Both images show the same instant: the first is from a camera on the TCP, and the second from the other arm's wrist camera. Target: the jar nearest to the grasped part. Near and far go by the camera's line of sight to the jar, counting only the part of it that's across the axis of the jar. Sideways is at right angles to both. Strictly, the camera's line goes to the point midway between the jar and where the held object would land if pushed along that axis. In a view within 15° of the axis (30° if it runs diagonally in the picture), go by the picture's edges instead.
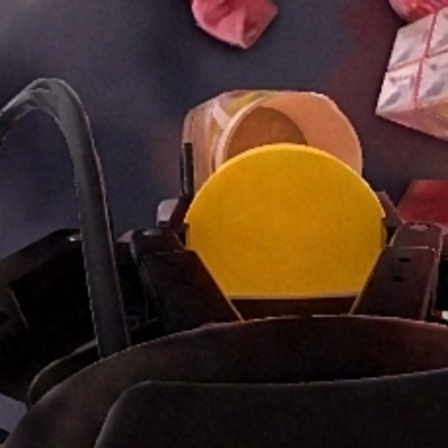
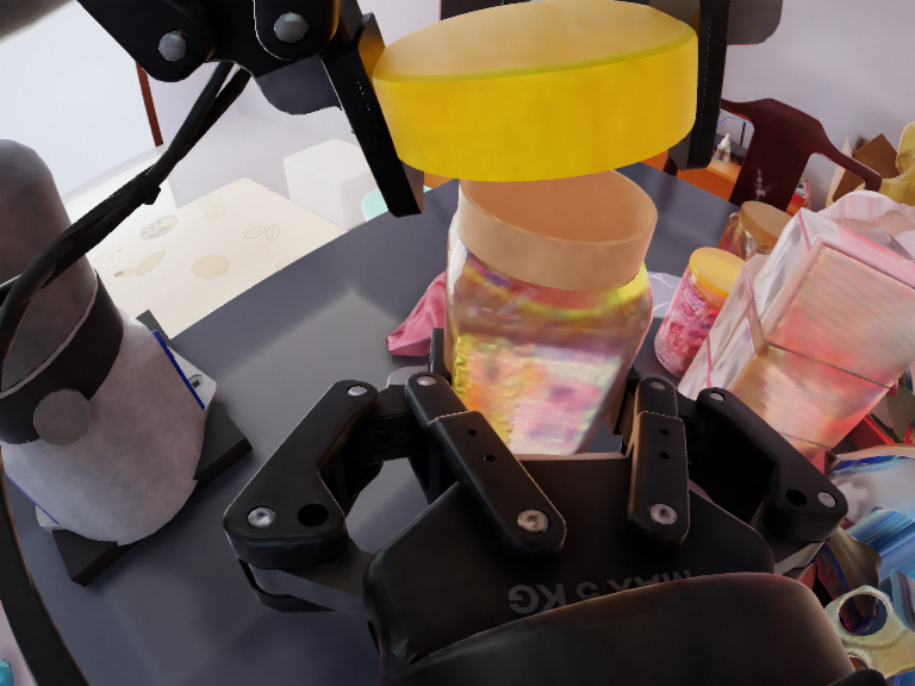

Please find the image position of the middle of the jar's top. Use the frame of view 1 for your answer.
(295, 164)
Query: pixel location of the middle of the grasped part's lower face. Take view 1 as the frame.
(284, 237)
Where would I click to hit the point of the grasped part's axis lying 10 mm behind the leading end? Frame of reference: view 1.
(285, 246)
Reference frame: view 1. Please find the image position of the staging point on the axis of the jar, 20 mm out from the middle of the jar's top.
(313, 166)
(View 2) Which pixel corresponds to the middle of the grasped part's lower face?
(539, 102)
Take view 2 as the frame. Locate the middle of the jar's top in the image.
(560, 188)
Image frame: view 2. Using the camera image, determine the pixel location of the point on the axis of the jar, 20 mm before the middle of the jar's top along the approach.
(572, 118)
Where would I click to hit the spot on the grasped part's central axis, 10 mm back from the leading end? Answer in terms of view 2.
(531, 54)
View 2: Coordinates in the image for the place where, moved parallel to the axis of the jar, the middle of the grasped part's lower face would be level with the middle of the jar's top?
(522, 227)
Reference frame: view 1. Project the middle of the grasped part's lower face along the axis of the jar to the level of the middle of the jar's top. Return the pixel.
(261, 225)
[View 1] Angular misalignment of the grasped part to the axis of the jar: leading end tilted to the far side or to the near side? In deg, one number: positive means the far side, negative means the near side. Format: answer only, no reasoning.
+13
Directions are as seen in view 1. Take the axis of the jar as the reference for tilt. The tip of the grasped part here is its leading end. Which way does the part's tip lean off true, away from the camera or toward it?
Away
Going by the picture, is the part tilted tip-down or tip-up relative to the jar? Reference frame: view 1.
tip-up
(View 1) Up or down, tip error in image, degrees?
Up 9°
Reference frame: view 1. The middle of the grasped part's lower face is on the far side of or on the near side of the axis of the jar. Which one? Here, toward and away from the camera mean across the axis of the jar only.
near side
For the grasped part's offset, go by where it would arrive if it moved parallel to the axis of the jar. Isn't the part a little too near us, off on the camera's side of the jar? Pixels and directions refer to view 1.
Yes
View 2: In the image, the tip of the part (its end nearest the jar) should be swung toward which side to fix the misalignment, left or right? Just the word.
left
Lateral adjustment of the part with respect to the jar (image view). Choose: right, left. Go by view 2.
Right
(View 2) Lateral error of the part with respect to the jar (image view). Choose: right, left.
Left
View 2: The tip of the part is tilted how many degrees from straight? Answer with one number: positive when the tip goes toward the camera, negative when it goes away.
-8°
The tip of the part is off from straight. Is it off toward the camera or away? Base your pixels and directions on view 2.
away
